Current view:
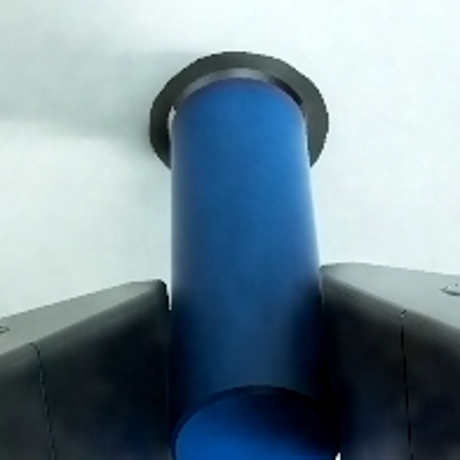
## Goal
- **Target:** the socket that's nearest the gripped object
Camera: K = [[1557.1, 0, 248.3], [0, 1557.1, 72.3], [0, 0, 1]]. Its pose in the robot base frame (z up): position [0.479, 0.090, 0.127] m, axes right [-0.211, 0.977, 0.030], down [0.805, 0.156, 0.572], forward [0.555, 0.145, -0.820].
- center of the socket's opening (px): (238, 126)
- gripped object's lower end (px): (237, 129)
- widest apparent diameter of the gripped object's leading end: 134 px
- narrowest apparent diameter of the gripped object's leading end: 106 px
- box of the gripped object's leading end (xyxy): [170, 75, 304, 181]
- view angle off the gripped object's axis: 37°
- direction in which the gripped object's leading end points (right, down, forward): [-0.04, -0.58, 0.82]
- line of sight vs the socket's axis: 37°
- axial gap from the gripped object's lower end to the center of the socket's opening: 0.30 cm
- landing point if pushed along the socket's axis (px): (237, 114)
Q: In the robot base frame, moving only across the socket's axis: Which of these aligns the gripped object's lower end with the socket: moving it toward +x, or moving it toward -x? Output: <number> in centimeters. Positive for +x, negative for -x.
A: +0.17
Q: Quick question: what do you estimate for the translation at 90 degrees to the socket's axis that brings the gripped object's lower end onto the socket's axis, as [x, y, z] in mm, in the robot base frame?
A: [1.7, 0.5, 0.0]
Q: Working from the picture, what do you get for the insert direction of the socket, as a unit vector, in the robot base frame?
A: [0.00, 0.00, -1.00]
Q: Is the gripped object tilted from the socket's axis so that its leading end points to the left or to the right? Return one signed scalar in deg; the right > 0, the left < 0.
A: 0
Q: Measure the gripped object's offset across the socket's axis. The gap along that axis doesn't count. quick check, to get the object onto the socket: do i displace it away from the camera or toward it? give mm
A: away from the camera, 1.8 mm
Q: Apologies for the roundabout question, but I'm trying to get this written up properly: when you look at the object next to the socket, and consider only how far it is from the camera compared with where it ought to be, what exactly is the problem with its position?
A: It's too close to the camera
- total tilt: 0°
